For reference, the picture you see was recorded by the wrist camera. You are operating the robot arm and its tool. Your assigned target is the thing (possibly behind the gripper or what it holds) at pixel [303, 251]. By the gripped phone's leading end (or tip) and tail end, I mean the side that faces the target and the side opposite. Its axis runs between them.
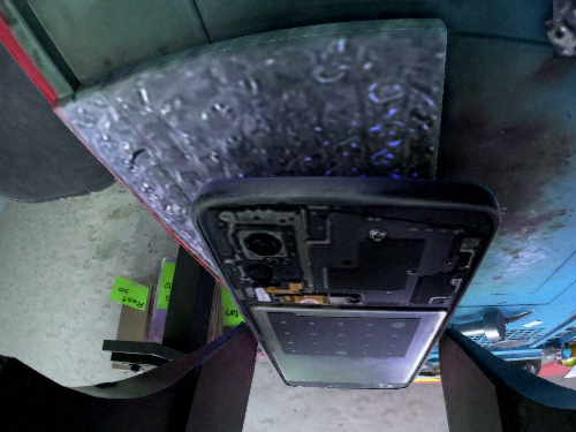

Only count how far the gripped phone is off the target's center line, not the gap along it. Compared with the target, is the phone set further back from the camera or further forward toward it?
Further back
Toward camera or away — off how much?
20.3 mm away from the camera.
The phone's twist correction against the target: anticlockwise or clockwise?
The twist correction is anticlockwise.
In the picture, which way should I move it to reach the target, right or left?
left
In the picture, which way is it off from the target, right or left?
right
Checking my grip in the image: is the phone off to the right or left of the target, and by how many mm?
Right, 17.5 mm
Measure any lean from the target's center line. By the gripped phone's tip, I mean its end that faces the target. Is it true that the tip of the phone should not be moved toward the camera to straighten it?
No
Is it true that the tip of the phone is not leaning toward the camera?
Yes
